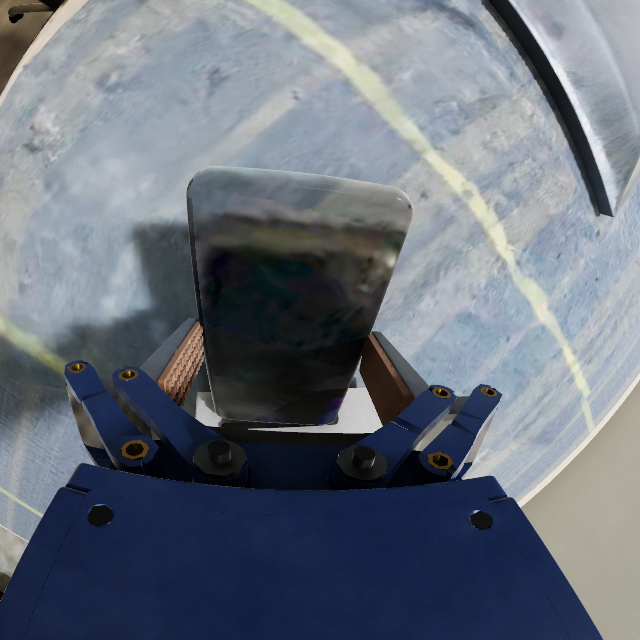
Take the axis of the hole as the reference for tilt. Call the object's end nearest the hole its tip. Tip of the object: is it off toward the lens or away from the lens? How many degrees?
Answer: Toward the lens, 4°
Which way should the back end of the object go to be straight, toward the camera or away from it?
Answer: Toward the camera, by 4°.
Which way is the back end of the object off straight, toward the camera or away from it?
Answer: Away from the camera, by 4°.
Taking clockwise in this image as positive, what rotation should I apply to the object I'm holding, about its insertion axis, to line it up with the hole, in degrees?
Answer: -6°
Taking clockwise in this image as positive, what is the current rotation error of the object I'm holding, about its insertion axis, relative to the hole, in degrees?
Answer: +6°
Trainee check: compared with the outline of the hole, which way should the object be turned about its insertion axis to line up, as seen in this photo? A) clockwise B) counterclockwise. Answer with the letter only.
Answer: B
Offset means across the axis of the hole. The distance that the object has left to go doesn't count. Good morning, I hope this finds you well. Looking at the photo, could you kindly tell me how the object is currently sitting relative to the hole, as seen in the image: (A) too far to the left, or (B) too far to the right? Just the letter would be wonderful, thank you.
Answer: A
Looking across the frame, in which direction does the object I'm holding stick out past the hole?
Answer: To the left.
